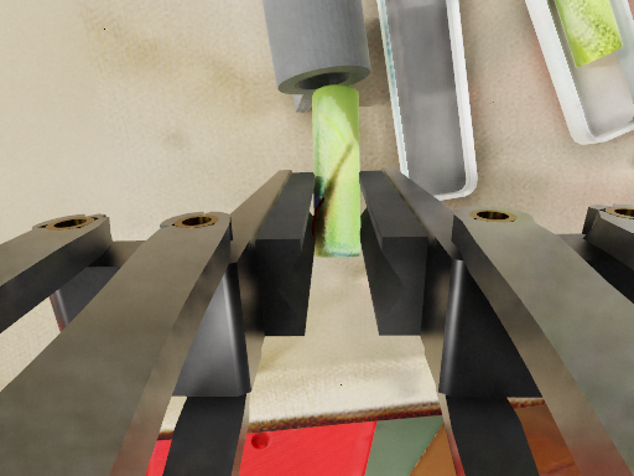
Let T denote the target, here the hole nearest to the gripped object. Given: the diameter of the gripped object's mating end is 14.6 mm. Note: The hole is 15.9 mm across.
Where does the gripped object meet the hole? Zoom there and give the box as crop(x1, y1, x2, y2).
crop(210, 30, 450, 270)
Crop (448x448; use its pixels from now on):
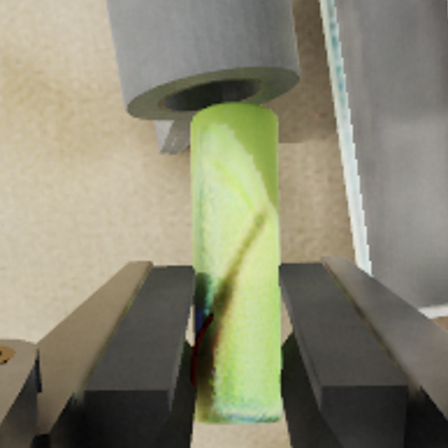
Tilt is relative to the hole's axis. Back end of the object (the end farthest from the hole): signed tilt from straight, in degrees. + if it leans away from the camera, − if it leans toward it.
-11°
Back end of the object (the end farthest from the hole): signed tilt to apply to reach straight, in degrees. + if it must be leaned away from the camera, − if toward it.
11°
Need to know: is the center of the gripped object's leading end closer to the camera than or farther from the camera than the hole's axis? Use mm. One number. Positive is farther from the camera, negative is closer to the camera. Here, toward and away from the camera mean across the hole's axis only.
+4.8
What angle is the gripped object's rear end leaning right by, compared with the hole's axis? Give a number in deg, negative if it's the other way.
-8
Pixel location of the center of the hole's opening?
(212, 96)
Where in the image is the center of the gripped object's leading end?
(234, 118)
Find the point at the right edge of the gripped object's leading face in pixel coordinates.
(278, 116)
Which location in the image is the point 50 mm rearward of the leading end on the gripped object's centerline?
(238, 411)
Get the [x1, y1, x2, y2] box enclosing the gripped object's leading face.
[190, 99, 277, 135]
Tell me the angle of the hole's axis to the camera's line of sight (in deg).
76°
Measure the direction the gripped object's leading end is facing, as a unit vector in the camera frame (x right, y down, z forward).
[-0.01, -1.00, 0.02]
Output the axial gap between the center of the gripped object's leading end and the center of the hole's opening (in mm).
3.0 mm
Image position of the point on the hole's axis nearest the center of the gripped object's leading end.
(215, 115)
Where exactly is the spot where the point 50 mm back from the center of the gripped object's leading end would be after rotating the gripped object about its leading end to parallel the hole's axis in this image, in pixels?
(276, 402)
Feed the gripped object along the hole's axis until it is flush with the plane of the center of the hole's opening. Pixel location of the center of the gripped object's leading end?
(231, 100)
